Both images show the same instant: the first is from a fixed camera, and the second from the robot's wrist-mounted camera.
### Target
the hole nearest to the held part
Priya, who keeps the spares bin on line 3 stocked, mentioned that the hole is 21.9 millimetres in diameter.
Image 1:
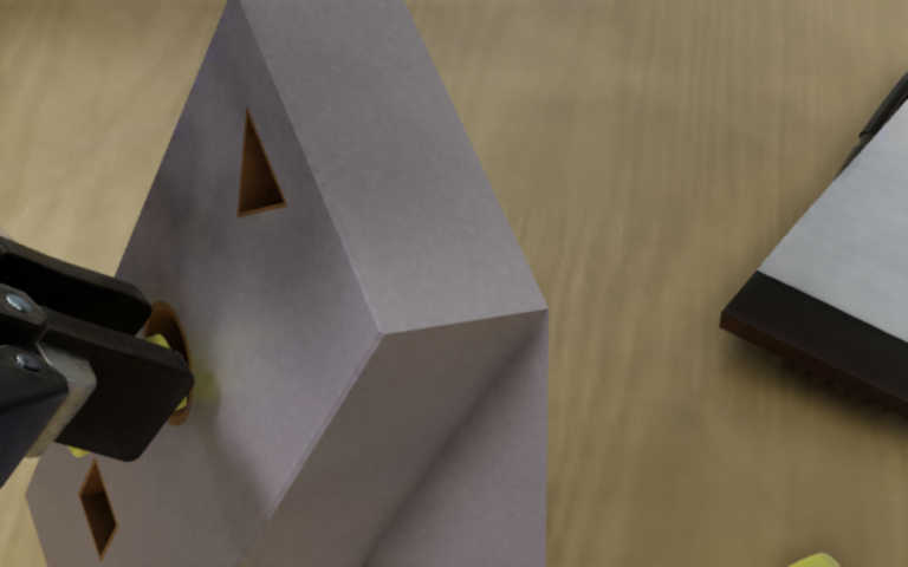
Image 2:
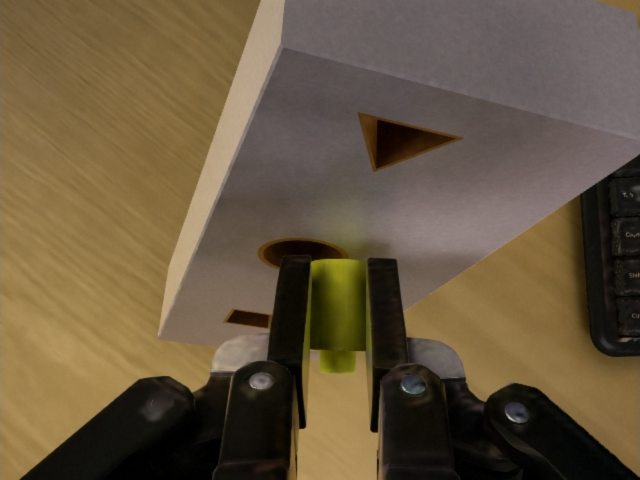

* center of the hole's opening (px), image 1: x=167, y=363
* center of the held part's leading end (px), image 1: x=171, y=370
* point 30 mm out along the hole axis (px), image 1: x=20, y=386
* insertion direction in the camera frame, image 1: [0.86, -0.12, 0.50]
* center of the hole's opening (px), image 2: x=303, y=257
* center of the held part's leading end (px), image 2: x=339, y=263
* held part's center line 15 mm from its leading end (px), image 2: x=338, y=321
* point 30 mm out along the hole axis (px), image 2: x=295, y=366
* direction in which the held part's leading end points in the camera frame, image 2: [0.02, -0.98, 0.17]
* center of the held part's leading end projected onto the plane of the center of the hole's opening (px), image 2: x=340, y=247
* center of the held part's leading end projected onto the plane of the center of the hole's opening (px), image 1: x=192, y=367
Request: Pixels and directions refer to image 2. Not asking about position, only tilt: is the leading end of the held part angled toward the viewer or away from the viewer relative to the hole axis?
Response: toward
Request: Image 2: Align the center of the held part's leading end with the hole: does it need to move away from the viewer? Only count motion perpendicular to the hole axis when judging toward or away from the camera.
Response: yes
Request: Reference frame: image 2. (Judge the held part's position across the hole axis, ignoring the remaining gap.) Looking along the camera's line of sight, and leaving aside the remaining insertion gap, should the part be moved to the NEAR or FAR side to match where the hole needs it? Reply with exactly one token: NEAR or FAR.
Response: FAR
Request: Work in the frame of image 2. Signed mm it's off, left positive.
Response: -9.8 mm
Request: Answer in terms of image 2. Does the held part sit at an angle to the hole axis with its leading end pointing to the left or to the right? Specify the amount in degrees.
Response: 2° left
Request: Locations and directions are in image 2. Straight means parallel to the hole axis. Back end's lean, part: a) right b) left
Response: a
